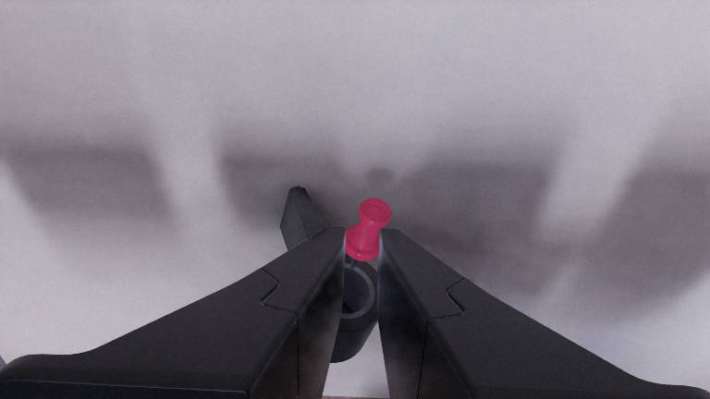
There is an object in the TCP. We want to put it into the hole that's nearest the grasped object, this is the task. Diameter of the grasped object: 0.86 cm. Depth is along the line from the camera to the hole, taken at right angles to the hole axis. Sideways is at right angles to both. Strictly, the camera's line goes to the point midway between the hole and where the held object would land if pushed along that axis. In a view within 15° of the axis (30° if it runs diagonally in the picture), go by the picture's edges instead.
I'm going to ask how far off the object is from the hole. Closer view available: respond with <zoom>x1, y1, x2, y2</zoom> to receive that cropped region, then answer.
<zoom>260, 180, 420, 340</zoom>
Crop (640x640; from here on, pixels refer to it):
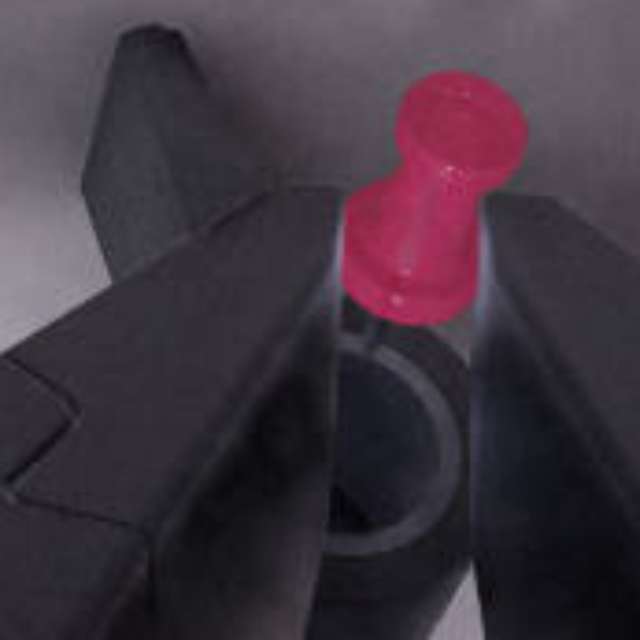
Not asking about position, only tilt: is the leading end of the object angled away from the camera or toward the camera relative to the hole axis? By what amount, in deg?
0°
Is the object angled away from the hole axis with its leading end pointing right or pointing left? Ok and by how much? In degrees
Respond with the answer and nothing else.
right, 1°
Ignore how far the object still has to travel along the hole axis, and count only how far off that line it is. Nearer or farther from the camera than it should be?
farther
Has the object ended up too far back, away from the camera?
Yes
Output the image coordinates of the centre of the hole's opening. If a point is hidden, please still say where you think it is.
(337, 438)
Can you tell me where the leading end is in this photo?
(360, 365)
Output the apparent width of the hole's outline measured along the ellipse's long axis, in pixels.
213 px
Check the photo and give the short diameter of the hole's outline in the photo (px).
178 px
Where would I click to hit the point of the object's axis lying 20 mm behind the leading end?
(449, 158)
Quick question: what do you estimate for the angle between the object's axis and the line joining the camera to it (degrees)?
35°
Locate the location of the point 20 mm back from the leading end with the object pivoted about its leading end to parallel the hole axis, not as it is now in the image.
(453, 161)
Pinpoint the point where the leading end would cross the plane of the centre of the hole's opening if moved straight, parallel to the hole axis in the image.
(356, 375)
